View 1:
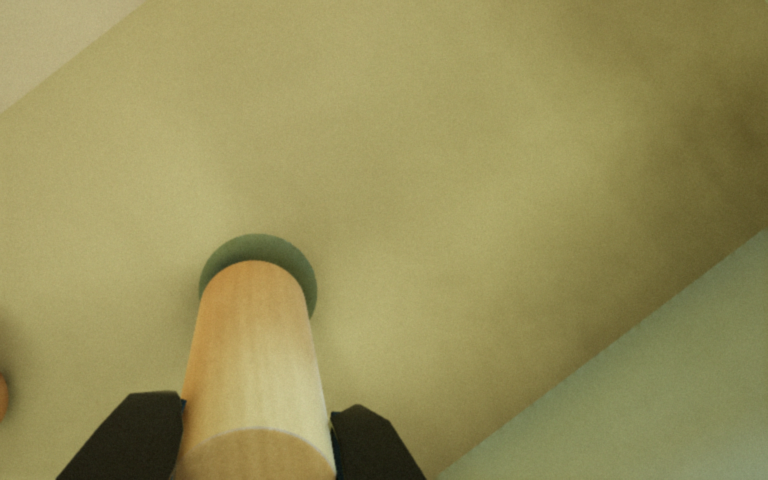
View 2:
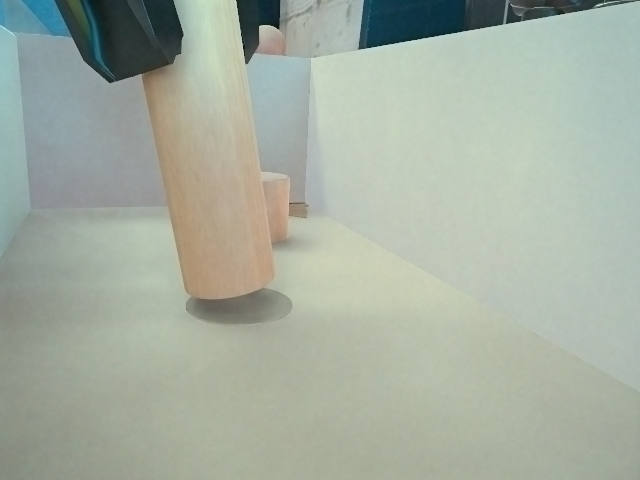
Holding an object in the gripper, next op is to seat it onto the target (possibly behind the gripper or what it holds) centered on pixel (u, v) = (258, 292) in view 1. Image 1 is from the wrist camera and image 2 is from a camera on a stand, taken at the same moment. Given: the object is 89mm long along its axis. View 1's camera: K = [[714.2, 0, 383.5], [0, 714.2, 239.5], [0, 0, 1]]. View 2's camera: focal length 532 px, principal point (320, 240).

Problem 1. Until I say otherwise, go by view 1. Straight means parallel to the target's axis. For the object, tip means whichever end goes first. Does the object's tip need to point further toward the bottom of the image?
Yes

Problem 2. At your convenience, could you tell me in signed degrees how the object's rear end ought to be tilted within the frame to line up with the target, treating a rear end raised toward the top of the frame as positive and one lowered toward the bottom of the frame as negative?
+8°

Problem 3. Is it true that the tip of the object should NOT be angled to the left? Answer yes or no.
yes

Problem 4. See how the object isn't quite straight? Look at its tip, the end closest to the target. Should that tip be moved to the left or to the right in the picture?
Right

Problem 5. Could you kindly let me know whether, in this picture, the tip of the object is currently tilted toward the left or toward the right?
The tip is tilted toward the left.

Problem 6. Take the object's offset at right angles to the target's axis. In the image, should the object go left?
No

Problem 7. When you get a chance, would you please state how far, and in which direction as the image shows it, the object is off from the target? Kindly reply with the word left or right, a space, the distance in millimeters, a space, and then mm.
left 1 mm

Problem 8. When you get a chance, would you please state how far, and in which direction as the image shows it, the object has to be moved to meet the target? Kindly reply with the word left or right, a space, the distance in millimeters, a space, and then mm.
right 1 mm

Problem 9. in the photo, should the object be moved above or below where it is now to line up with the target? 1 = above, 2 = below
1

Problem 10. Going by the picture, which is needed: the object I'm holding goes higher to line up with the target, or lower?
higher
